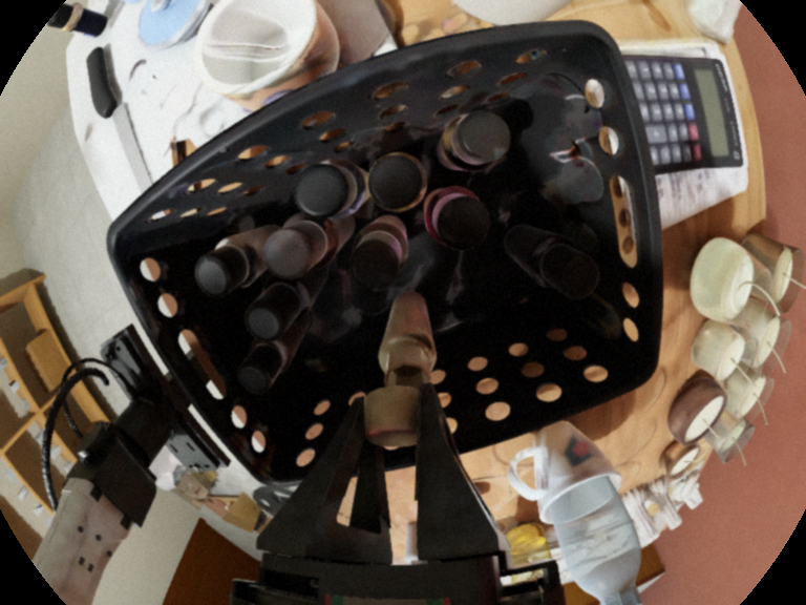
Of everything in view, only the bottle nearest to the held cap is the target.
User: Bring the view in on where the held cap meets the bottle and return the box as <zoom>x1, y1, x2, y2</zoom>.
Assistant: <zoom>340, 340, 460, 460</zoom>
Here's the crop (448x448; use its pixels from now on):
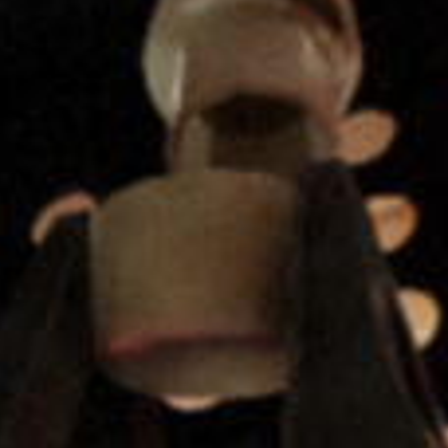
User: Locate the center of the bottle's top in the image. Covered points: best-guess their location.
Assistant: (252, 153)
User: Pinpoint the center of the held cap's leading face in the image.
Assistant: (205, 216)
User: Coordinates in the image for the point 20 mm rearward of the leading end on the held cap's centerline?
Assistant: (213, 374)
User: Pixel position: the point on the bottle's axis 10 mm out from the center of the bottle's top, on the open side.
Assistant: (252, 202)
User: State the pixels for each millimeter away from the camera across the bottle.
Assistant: 6.2
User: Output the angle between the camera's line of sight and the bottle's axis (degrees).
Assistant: 37 degrees
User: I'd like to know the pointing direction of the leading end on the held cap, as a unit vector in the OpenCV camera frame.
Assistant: [-0.06, -0.73, 0.68]
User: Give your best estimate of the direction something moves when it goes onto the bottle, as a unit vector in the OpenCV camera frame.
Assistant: [0.01, -0.38, 0.92]
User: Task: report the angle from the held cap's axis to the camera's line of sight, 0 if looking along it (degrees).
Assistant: 64 degrees
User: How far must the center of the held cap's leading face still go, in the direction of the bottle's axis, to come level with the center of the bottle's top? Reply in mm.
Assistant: 12.6 mm
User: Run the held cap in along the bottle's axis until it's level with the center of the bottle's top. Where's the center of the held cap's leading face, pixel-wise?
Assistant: (208, 153)
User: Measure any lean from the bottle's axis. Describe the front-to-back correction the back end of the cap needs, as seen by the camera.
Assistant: Leaning toward the camera
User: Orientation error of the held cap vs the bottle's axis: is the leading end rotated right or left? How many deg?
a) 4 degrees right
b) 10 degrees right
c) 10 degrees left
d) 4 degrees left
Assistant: d
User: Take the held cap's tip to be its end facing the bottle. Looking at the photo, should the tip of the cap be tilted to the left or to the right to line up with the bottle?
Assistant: To the right.
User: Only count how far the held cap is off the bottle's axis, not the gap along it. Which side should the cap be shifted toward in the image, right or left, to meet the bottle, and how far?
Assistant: Right, 5.5 mm
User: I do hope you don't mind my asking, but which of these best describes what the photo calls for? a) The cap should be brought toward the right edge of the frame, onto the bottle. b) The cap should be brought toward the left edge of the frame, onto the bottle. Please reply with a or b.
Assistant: a
